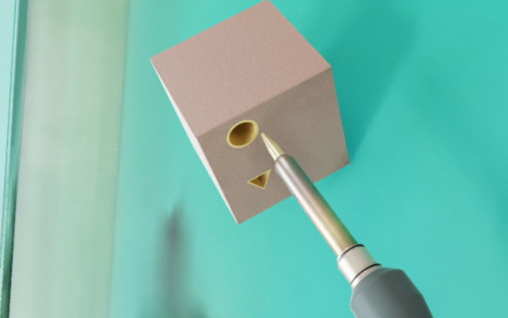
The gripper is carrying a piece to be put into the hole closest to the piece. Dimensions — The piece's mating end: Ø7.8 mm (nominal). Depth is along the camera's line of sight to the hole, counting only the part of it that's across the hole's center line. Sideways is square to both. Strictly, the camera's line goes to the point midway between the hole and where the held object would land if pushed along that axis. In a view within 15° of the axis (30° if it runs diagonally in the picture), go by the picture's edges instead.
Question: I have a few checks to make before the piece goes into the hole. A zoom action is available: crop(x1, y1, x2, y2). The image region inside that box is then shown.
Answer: crop(220, 80, 320, 180)
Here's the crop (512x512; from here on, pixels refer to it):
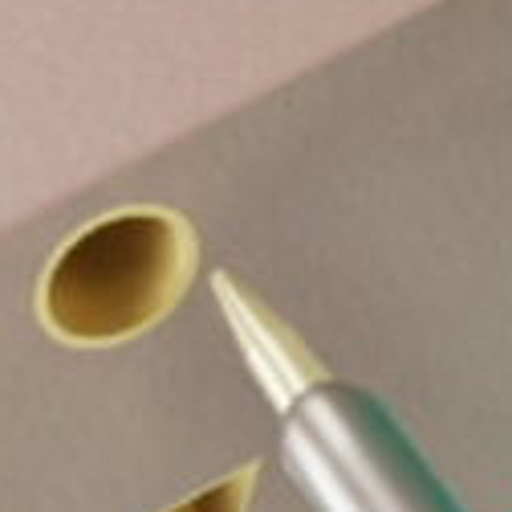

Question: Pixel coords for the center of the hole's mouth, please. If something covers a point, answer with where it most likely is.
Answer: (117, 277)

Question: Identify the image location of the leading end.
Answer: (215, 272)

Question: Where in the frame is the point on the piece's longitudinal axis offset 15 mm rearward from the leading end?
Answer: (322, 419)

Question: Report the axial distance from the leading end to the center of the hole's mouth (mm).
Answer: 3.4 mm

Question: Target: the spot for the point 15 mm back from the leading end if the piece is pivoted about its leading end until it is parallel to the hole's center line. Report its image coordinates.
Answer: (310, 407)

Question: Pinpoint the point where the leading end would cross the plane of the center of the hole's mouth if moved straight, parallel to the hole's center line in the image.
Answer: (194, 242)

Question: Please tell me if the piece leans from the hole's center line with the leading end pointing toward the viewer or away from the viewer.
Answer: toward

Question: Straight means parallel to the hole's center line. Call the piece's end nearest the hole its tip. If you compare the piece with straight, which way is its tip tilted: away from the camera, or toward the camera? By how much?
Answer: Toward the camera, 8 degrees
